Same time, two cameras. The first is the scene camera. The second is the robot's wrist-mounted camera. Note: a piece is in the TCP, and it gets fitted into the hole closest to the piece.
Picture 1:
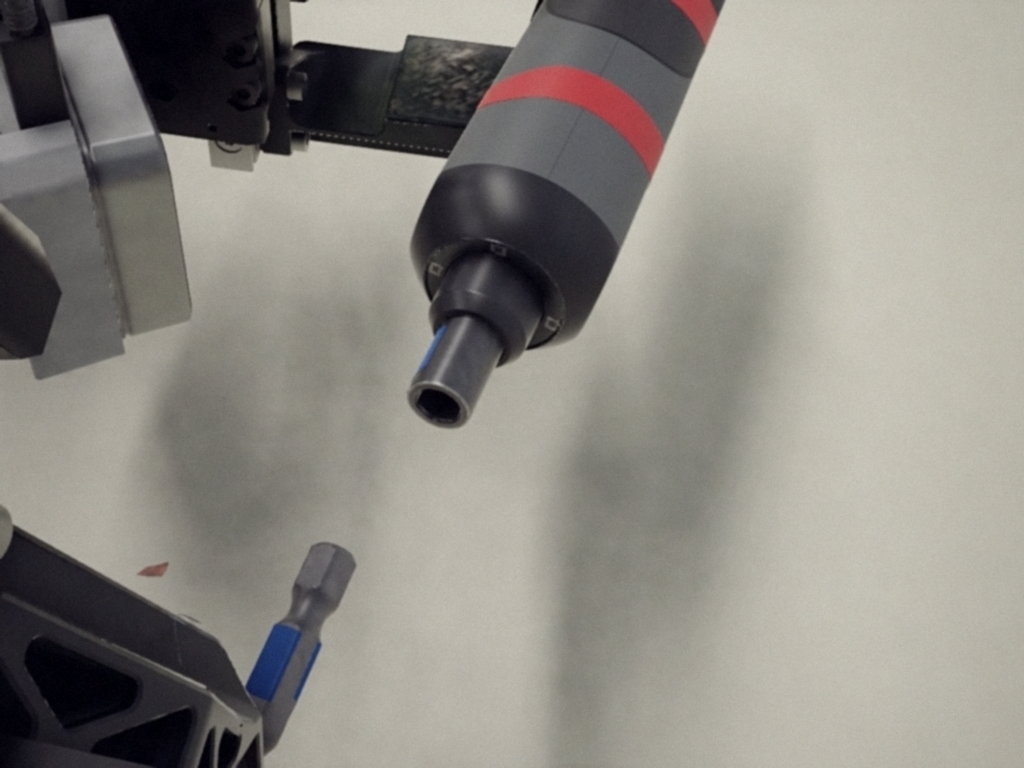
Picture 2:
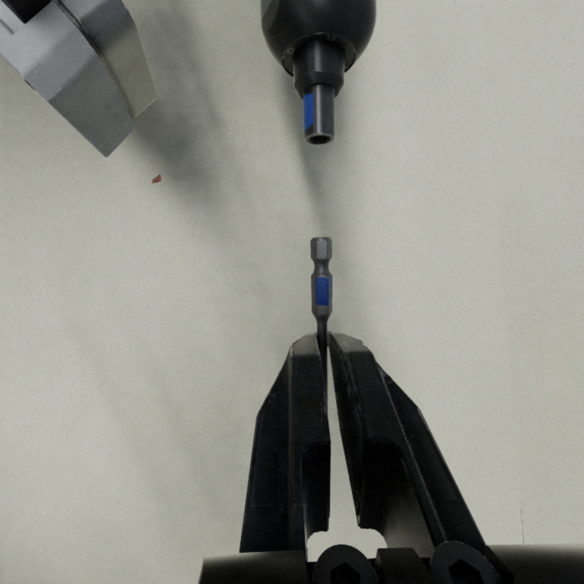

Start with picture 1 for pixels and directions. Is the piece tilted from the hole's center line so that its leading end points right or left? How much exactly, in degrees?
Left, 3°
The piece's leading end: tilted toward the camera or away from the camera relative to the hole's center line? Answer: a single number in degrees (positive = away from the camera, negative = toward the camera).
-3
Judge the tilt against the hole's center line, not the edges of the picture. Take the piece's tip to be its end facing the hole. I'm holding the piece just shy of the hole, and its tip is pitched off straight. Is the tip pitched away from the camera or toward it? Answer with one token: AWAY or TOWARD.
TOWARD
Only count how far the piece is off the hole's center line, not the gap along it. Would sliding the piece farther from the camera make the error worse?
No
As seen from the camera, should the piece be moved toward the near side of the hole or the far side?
far
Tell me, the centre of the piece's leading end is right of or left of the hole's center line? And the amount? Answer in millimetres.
Left, 3.4 mm
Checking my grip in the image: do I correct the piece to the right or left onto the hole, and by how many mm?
Right, 3.4 mm
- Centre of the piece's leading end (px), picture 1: (335, 553)
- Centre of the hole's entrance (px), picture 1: (438, 406)
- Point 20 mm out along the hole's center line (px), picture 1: (386, 509)
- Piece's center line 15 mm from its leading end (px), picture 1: (289, 654)
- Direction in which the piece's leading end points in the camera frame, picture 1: [0.30, -0.76, 0.58]
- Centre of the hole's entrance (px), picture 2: (319, 140)
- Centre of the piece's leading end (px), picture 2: (321, 237)
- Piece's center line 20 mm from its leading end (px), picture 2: (321, 296)
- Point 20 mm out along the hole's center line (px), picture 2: (319, 201)
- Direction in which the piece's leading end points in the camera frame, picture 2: [-0.03, -0.98, -0.20]
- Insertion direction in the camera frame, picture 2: [-0.02, -0.99, -0.13]
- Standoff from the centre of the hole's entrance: 32.5 mm
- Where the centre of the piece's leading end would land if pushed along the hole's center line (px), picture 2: (320, 132)
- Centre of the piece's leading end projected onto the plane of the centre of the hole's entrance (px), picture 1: (427, 377)
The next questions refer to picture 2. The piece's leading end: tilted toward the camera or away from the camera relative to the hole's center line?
Toward
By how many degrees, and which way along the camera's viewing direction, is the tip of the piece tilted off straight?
4° toward the camera
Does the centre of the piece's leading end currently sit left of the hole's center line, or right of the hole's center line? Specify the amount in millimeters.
Right, 0.3 mm
